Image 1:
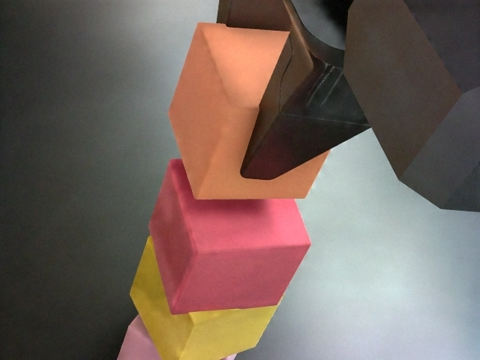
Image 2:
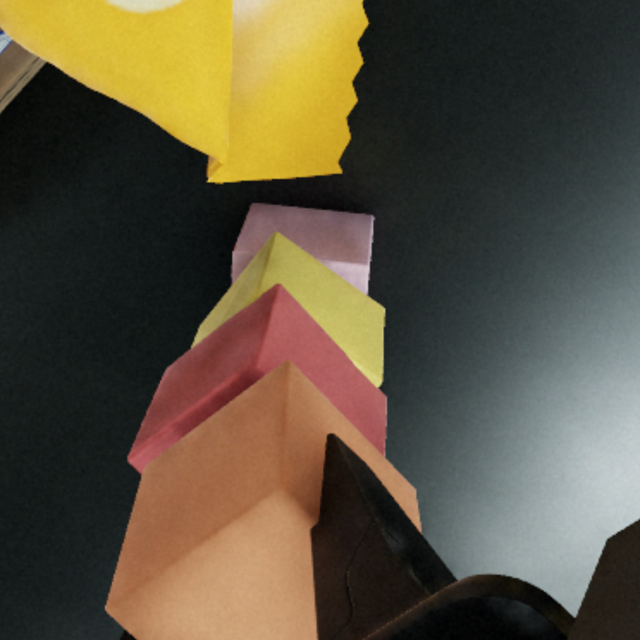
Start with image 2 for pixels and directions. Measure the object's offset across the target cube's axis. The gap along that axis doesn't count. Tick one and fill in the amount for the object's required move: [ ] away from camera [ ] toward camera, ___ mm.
Away from camera, 8.6 mm

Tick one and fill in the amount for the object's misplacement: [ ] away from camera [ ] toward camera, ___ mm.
Toward camera, 8.6 mm

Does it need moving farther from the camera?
Yes.

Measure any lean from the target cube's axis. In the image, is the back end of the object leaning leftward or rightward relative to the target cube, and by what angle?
Rightward, 4°

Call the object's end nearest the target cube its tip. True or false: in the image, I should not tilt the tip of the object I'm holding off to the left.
True

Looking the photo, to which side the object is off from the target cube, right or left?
Right
